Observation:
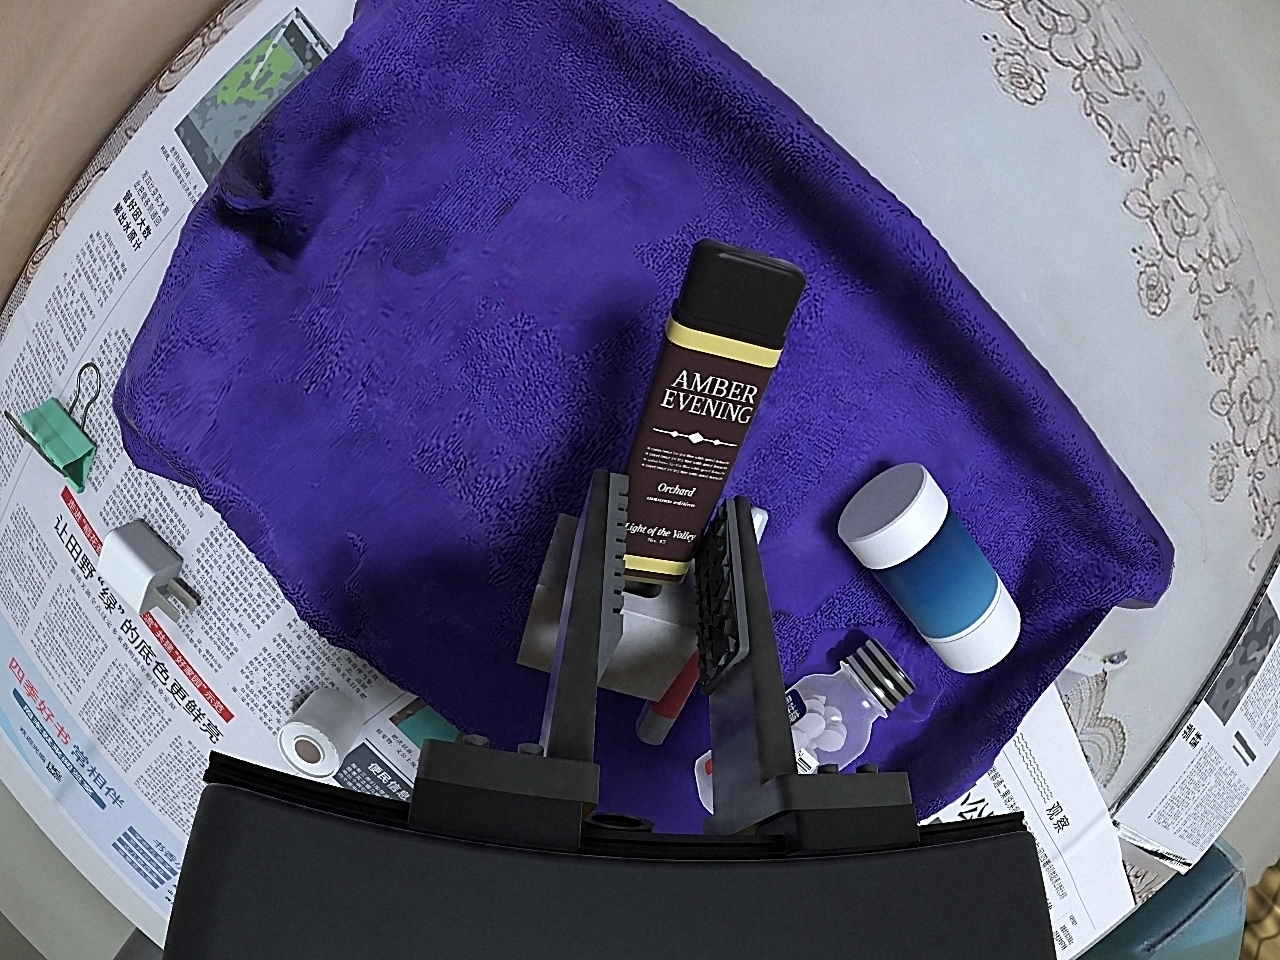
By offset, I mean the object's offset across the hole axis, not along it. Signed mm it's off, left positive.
-5 mm
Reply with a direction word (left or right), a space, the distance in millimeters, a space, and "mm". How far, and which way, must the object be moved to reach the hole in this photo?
left 5 mm
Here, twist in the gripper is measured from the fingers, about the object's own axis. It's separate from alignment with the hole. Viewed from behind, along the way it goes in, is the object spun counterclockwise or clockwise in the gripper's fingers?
counterclockwise
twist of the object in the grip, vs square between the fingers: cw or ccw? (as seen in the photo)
ccw
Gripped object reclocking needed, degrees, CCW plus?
-2°
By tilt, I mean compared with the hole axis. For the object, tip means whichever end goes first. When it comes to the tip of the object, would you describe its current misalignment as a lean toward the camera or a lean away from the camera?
Toward
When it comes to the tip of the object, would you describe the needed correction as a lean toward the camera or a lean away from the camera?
Away
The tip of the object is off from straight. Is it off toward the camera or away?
toward
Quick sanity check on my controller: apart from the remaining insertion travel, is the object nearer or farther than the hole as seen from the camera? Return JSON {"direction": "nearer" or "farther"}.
{"direction": "farther"}
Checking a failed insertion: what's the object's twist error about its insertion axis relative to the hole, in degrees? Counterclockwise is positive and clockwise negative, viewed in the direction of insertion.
10°
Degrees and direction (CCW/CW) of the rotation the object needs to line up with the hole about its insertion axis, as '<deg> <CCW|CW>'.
10 CW
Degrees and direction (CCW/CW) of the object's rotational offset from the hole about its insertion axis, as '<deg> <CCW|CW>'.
10 CCW
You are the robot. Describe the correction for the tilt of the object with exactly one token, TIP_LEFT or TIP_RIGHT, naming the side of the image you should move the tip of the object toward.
TIP_LEFT
